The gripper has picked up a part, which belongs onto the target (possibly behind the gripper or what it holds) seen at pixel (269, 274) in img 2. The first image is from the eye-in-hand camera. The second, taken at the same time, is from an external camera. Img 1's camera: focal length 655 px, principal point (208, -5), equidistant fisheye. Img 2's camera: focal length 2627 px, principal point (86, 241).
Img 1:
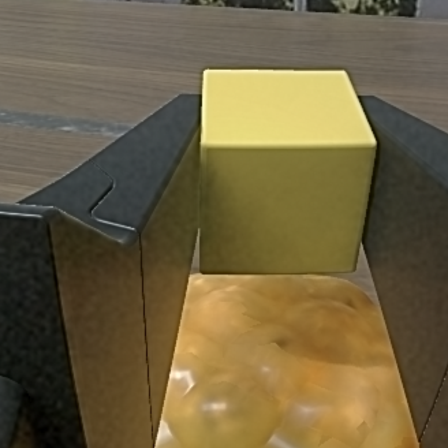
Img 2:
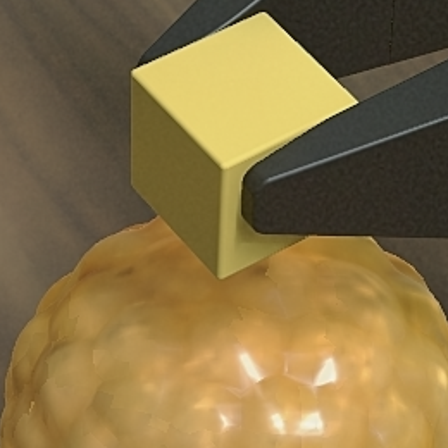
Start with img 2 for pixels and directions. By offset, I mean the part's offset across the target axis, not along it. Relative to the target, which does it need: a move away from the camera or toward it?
away
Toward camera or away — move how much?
4.7 mm away from the camera.
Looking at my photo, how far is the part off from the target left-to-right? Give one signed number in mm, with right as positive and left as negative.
-5.1 mm
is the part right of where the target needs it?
no
